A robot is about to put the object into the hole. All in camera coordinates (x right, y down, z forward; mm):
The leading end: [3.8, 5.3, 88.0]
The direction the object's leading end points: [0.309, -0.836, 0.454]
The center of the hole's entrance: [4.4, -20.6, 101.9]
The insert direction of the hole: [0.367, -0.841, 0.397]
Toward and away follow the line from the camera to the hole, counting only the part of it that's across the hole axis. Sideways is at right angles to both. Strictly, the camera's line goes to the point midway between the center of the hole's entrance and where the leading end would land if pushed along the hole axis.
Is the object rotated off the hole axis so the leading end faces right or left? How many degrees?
3 degrees left
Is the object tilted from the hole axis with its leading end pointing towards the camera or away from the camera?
Away
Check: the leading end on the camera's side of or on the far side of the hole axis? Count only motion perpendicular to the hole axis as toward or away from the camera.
Camera's side
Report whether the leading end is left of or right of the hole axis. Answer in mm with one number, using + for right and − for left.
9.8
